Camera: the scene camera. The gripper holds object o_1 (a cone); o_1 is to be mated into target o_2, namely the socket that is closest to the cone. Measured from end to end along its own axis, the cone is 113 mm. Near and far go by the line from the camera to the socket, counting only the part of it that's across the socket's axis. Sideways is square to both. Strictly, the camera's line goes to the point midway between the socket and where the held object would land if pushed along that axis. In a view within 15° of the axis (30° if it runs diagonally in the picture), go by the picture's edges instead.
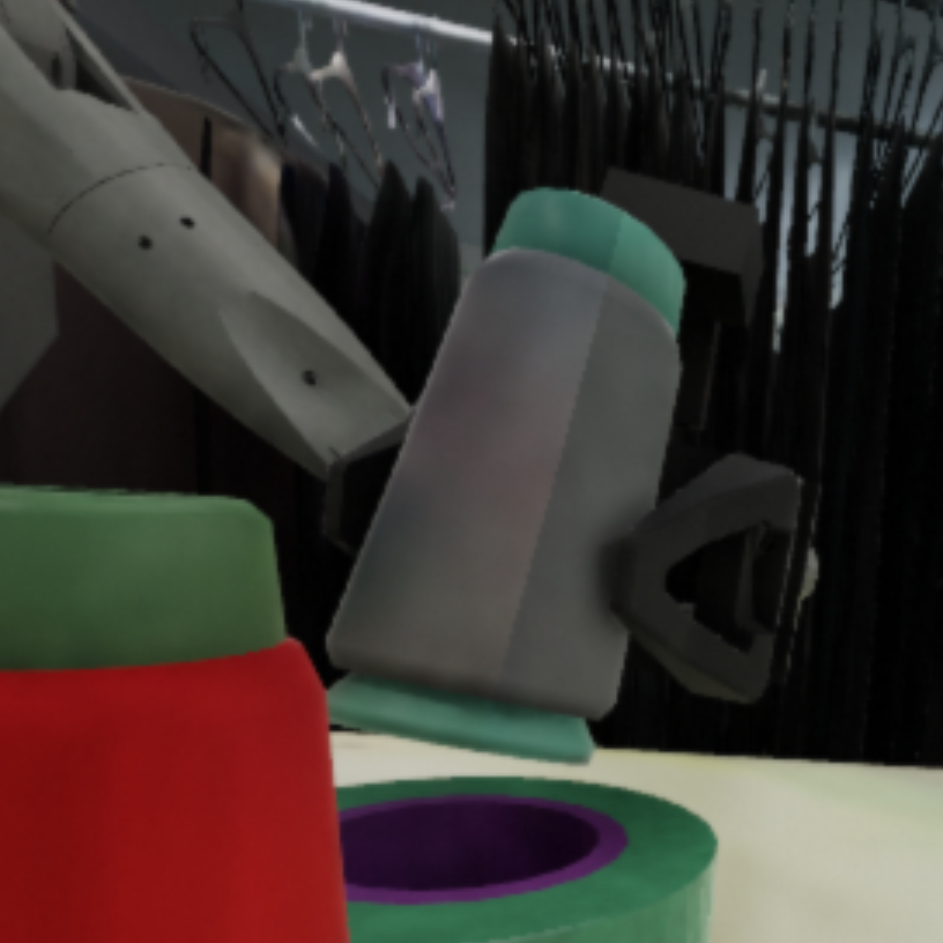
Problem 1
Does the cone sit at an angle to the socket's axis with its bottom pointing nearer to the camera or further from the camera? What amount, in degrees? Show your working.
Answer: If it were straight, the cone would be seen about 77° from end-on
It's seen about 87° from end-on
Its top leans 87 - 77 = 10° further from the camera, so its bottom points nearer to the camera
Answer: 10 deg nearer

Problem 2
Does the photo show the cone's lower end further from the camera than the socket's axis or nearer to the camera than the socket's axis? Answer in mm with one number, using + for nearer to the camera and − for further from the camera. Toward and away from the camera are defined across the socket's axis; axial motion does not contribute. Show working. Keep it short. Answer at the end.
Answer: Bottom at [462, 742], socket at [460, 839]
Gap along the axis ≈ 20.9 mm
Pushed straight in, it lands at [461, 839]
Its miss has a component of 0.0 px further from the camera
Scale that way ≈ 1.57 px/mm
Offset = 0.0 / 1.57 = 0.0 mm
Answer: 0.0

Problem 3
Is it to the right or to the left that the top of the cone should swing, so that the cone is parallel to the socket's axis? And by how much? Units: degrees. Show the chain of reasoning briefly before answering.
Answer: Bottom at [462, 742]
50 mm back along its center line: [523, 509]
If it were straight, that would be at [464, 491]
The difference has a component of 60.5 px to the right
At about 5.8 px/mm, that's 60.5 / 5.8 = 10.4 mm
Its top leans asin(10.4 / 50) = 12° that way, so its bottom points to the left
Answer: 12 deg left

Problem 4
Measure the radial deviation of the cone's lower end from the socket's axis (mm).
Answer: 0.1
